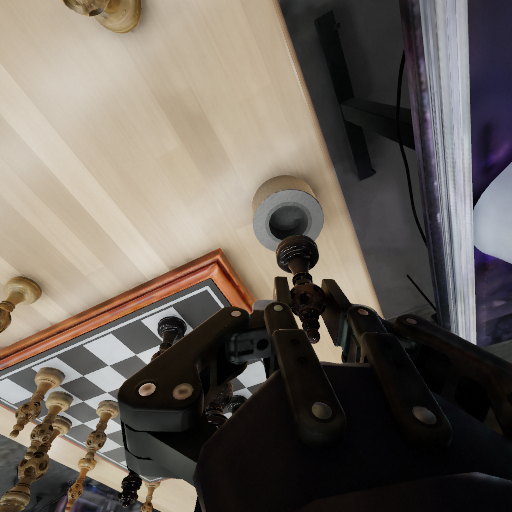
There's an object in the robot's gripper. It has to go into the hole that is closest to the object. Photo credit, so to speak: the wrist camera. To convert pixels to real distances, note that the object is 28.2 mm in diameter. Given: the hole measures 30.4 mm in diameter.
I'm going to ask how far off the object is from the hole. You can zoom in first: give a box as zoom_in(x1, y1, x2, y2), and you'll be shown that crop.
zoom_in(190, 160, 380, 350)
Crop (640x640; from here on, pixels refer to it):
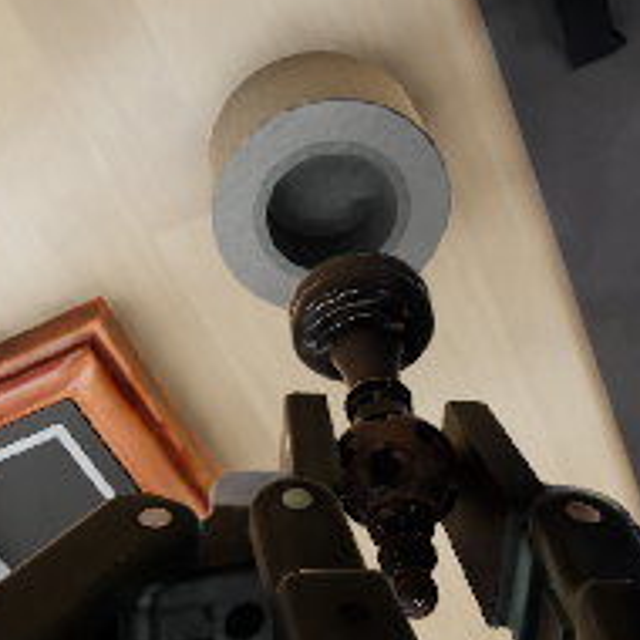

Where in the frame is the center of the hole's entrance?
(331, 214)

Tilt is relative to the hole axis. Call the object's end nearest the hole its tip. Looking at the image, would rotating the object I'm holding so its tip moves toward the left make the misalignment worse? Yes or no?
No

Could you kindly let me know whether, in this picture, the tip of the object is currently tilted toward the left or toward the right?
The tip is tilted toward the right.

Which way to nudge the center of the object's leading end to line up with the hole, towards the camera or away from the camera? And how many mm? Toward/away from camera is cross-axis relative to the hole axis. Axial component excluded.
Towards, 2 mm

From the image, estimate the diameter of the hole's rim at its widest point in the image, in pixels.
133 px

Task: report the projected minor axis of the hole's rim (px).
117 px

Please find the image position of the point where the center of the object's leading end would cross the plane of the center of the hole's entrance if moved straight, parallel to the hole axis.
(333, 222)

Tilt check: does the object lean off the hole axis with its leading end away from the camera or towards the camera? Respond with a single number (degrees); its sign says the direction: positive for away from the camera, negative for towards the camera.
-9

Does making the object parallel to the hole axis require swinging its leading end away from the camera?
Yes

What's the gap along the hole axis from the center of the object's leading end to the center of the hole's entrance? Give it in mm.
36 mm

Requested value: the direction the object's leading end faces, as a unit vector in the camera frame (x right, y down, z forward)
[-0.03, -0.67, 0.74]

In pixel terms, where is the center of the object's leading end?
(357, 304)

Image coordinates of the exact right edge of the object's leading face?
(427, 286)

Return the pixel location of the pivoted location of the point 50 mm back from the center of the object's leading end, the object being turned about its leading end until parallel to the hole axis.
(406, 472)

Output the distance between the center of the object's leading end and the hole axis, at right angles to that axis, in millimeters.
2 mm

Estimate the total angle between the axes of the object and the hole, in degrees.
9°
